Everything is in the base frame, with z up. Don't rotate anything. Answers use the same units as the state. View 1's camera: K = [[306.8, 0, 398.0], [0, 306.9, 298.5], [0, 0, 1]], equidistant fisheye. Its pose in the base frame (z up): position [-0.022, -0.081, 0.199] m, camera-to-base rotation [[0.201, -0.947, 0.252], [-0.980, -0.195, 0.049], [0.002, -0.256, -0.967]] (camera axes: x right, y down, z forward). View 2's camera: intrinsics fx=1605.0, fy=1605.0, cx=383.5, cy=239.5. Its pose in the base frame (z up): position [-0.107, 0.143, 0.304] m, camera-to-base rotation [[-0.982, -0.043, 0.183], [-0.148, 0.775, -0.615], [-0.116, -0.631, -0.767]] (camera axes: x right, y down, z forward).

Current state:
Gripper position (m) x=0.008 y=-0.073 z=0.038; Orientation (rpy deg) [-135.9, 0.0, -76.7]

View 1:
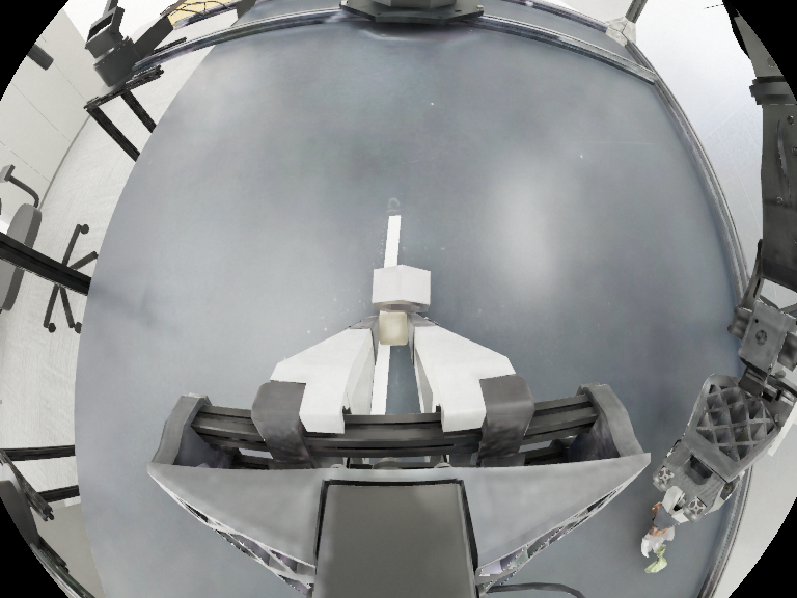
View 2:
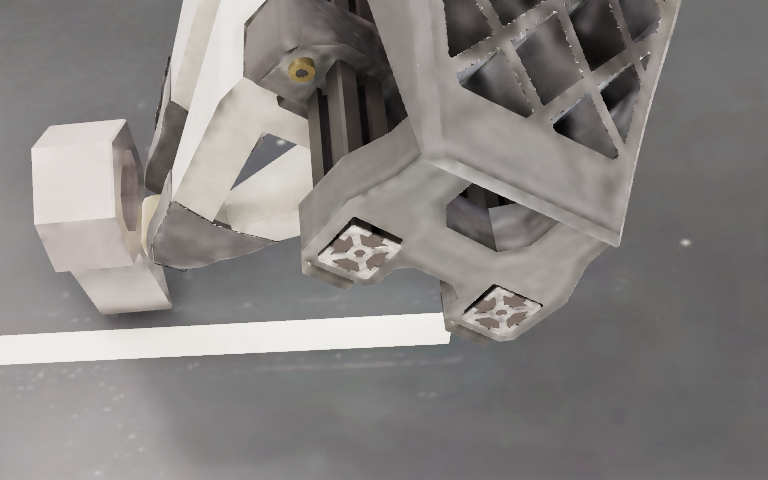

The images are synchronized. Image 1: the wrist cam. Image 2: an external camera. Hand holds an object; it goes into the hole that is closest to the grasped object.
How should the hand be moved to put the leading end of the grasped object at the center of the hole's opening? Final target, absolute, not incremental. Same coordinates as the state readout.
x=0.010 y=-0.077 z=0.046

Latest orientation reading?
[-135.9, 0.0, -76.7]
